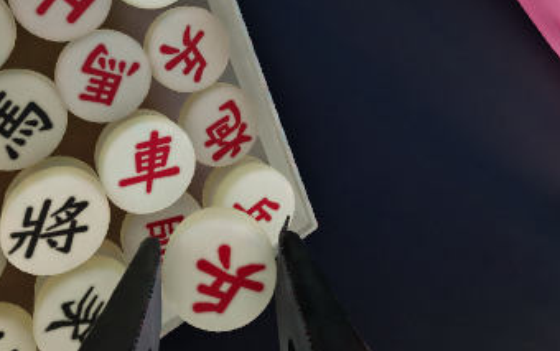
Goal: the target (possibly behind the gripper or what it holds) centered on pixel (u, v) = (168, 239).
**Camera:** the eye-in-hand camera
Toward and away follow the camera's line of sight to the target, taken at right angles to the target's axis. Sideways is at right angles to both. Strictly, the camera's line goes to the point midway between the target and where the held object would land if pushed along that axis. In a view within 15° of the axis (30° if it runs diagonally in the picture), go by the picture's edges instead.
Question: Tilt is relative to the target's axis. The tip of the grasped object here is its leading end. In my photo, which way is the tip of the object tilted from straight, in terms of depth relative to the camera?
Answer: Away from the camera
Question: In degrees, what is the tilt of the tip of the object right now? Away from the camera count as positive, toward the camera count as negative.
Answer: +13°
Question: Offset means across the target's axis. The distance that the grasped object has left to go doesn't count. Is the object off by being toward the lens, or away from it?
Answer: Toward the lens, 6 mm.
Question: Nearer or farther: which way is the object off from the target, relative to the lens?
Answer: Nearer
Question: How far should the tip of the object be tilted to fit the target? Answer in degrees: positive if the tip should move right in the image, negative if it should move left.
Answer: -19°
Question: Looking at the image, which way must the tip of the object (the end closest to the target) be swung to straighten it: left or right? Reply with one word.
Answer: left
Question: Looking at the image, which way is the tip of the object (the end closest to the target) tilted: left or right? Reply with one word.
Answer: right
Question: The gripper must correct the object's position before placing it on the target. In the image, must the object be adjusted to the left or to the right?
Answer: To the left
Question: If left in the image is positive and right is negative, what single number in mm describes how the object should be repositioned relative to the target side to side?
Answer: +9 mm
